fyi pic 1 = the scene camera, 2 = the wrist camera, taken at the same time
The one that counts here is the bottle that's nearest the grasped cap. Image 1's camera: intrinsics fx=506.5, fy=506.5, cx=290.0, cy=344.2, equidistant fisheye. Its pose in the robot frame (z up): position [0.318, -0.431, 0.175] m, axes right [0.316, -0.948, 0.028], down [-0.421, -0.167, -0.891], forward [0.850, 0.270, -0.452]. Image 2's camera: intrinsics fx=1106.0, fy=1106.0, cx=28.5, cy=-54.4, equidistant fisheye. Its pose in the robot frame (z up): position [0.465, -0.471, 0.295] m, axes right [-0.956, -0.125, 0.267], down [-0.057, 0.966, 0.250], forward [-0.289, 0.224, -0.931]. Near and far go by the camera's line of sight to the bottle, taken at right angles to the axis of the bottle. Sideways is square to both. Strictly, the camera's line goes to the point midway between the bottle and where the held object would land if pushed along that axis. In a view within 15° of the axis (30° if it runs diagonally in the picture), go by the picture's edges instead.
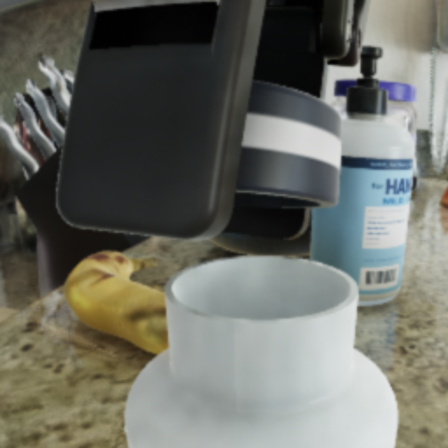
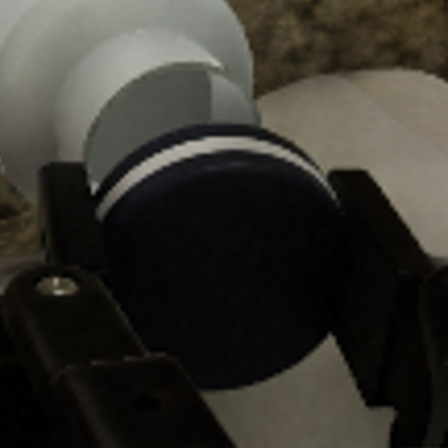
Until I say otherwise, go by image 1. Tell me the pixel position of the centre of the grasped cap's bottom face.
x=210, y=199
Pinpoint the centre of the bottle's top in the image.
x=261, y=283
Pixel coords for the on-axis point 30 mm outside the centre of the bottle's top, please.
x=264, y=96
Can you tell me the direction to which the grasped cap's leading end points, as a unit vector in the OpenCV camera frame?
[-0.06, 0.98, 0.21]
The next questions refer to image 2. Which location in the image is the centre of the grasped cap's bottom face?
x=209, y=237
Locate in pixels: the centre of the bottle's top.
x=174, y=153
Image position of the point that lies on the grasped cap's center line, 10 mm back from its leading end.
x=220, y=272
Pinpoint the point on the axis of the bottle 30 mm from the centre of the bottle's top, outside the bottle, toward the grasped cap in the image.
x=257, y=242
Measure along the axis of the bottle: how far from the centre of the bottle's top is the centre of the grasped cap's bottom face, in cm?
1.37 cm
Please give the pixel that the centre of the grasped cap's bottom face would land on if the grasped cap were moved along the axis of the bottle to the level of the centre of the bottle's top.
x=175, y=198
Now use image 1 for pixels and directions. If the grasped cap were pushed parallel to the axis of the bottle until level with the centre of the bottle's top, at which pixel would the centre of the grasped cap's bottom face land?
x=212, y=280
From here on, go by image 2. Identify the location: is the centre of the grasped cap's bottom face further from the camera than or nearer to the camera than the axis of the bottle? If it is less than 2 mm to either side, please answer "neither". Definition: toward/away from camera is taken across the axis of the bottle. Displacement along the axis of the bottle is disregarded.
Further
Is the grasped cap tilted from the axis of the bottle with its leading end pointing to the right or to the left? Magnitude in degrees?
11.9° right
